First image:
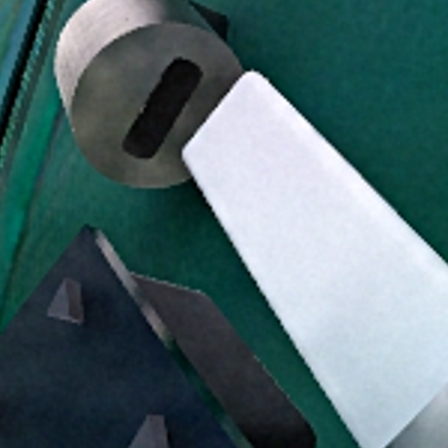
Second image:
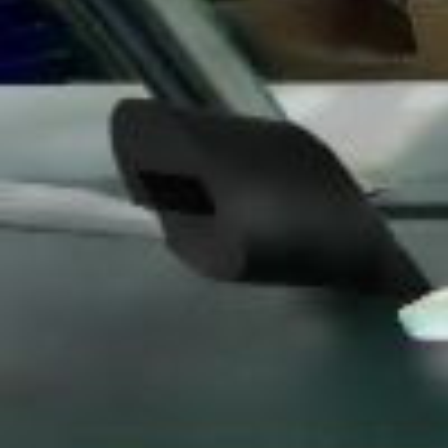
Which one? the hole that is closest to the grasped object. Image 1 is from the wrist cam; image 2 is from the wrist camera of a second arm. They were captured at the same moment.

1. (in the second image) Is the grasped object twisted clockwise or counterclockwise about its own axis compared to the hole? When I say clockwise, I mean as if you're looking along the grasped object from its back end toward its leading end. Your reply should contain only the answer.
clockwise
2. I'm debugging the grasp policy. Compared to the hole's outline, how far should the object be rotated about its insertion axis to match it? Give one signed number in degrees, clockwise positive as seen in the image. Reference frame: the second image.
-8°
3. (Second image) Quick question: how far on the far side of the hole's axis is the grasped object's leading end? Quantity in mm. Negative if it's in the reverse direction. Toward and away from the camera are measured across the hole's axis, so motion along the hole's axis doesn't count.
-14.0
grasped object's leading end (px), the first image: (225, 120)
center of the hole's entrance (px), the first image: (161, 109)
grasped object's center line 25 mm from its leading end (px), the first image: (249, 152)
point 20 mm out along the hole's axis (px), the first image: (175, 133)
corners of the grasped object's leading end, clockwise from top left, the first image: (249, 66), (273, 84), (202, 171), (177, 156)
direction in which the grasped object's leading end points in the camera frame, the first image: [-0.38, -0.35, 0.86]
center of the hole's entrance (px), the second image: (177, 193)
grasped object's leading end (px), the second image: (125, 216)
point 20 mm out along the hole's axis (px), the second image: (112, 186)
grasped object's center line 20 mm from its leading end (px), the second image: (55, 209)
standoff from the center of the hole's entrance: 27.0 mm
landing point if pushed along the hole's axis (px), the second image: (211, 224)
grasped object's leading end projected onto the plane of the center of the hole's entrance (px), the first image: (203, 89)
